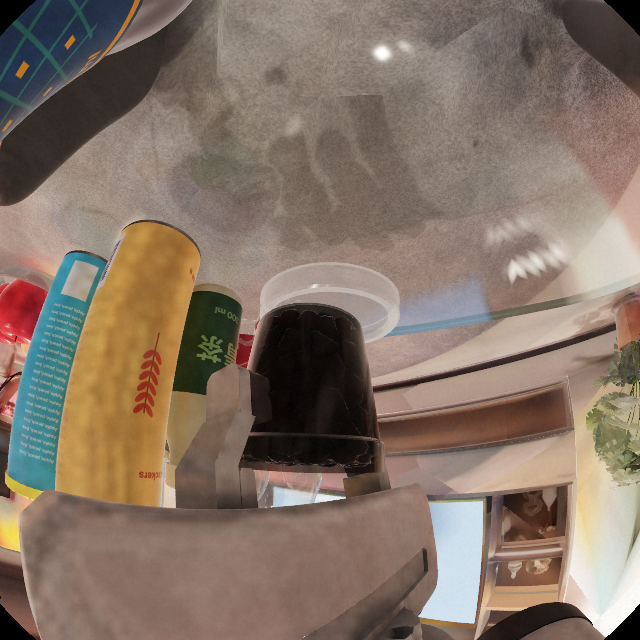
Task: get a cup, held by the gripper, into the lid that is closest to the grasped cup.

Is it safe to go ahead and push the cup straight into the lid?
Not yet. Swing the cup's tail end 4° farther from the camera, pivoting on its leading end. Shift the cup 9.6 mm right. Then slide it straight in.
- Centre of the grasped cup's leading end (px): (309, 330)
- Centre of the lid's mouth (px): (329, 323)
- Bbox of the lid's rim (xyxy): [269, 292, 390, 345]
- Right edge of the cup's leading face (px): (361, 331)
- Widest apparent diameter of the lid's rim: 121 px
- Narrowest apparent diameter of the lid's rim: 53 px
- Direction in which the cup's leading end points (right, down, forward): [0.02, -0.87, 0.50]
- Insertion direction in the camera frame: [0.02, -0.90, 0.44]
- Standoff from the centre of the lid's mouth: 3.7 mm
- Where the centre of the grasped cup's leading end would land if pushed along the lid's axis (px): (310, 323)
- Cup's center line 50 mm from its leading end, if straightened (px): (306, 434)
